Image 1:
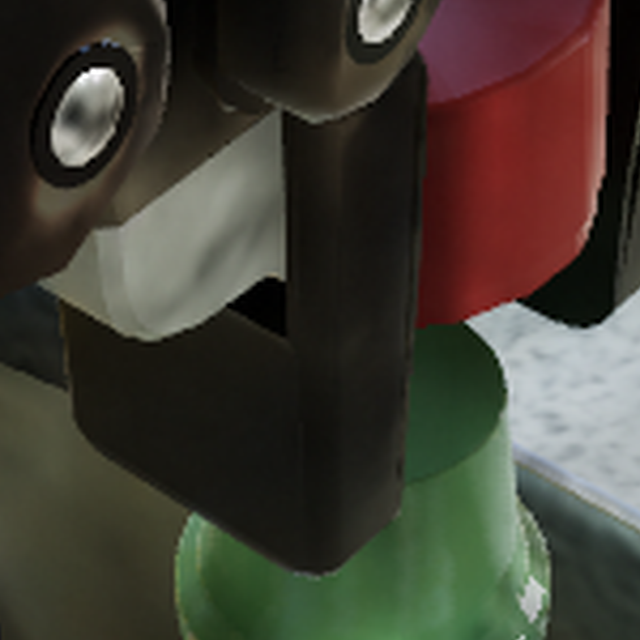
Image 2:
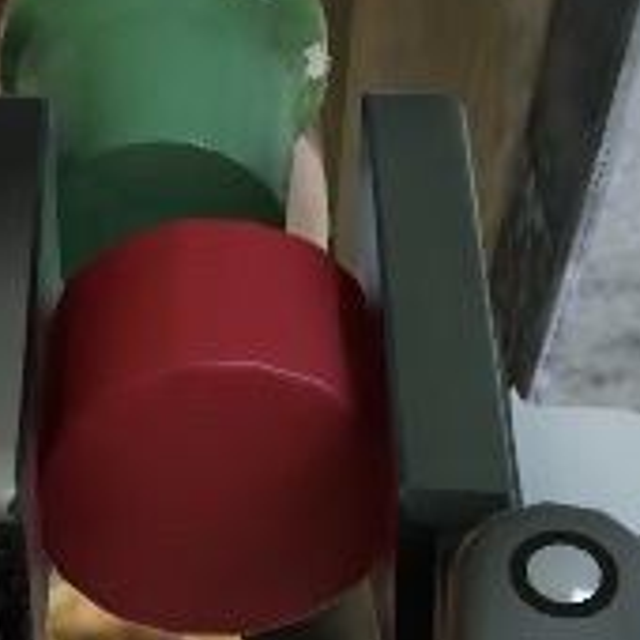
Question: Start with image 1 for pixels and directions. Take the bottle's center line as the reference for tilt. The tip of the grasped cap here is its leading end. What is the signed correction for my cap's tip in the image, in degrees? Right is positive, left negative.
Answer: -4°
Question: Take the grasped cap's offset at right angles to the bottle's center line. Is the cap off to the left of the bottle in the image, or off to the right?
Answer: It's off to the right.
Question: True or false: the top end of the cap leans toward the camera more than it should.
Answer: False
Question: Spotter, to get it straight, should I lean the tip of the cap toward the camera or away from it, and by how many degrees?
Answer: Away from the camera, 3°
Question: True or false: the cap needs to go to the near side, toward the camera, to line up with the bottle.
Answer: True
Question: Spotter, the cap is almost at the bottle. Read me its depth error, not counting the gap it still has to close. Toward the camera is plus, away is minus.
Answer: -3.0 mm
